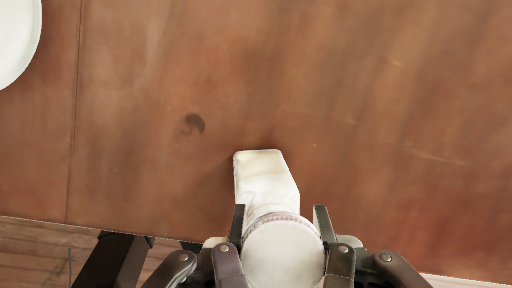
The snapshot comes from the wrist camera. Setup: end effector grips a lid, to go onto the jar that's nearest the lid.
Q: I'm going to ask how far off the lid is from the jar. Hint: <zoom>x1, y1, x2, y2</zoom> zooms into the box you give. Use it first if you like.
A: <zoom>180, 108, 360, 288</zoom>
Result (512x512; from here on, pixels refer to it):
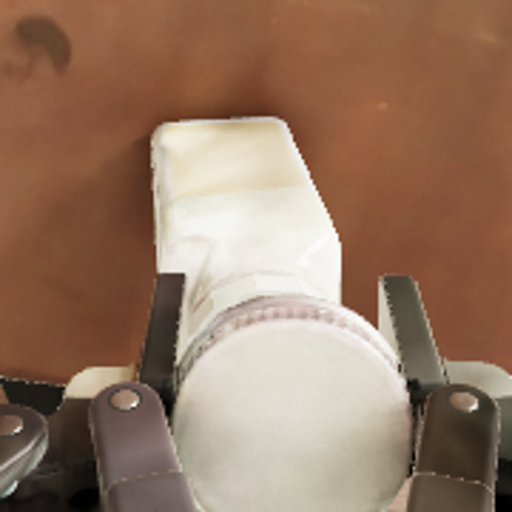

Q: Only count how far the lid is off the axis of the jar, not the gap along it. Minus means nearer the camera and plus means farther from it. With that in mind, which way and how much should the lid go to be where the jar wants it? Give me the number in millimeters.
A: +14.9 mm

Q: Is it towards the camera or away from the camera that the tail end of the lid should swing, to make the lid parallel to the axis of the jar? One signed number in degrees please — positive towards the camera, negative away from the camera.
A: -15

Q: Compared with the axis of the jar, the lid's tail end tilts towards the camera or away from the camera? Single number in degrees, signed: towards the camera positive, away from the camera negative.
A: 15
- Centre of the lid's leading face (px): (288, 412)
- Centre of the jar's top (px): (268, 364)
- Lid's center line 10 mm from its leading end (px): (292, 436)
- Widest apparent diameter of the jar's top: 171 px
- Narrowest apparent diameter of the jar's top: 144 px
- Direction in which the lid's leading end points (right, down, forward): [0.01, -0.10, 0.99]
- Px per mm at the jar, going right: 4.5
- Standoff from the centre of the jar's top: 36.5 mm
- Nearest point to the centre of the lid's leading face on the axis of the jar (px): (296, 478)
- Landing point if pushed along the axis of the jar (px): (261, 306)
